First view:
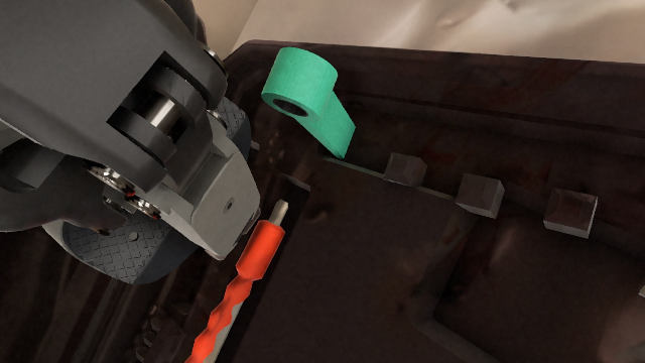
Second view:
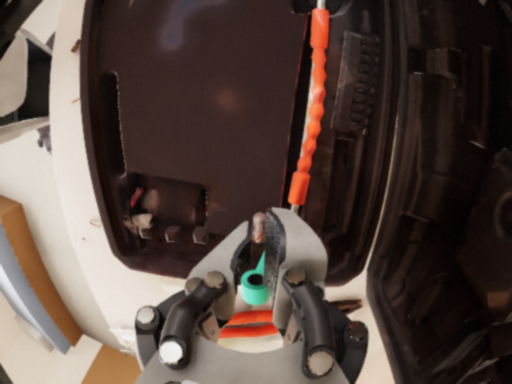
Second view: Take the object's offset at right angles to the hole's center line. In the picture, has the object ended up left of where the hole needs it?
No

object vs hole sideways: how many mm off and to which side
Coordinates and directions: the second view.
2.0 mm, right

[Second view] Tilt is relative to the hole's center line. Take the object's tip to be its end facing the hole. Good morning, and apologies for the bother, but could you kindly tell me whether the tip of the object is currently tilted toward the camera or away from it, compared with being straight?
Away

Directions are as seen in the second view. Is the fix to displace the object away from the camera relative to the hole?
No
